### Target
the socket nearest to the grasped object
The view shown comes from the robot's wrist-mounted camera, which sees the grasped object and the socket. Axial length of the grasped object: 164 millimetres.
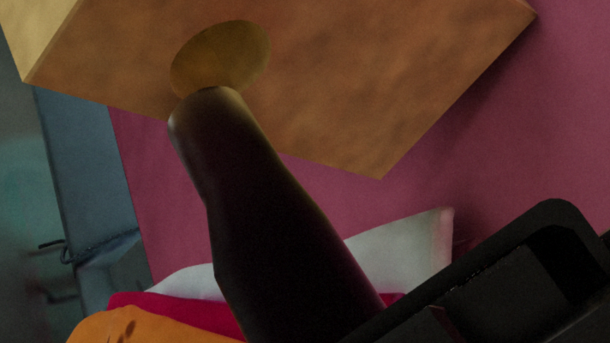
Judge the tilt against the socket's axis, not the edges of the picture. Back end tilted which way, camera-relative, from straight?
Toward the camera.
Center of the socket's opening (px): (221, 63)
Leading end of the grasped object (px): (205, 117)
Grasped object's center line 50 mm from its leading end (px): (299, 294)
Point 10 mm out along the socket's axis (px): (238, 94)
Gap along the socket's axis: 11 mm
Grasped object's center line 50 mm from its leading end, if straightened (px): (303, 304)
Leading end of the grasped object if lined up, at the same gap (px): (240, 98)
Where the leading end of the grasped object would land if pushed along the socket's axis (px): (186, 81)
